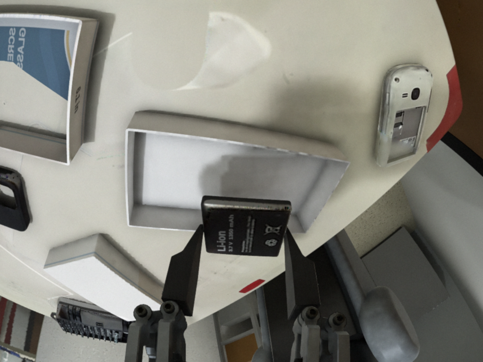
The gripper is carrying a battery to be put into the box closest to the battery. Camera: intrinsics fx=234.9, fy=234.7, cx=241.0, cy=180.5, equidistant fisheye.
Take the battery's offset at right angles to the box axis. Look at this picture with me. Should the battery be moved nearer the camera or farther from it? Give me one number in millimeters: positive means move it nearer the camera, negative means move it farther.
+5.2 mm
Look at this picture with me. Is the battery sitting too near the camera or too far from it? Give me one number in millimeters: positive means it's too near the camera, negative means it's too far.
-5.2 mm
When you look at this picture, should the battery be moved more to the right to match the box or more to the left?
right
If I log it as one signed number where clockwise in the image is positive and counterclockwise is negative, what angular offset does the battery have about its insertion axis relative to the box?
-13.1°
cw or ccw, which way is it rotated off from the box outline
ccw
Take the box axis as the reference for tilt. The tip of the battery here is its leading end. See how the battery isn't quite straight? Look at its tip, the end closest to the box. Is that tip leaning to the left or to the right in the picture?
Right
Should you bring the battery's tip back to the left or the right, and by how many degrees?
The left, 13.3°
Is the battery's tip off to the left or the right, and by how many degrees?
The right, 13.3°
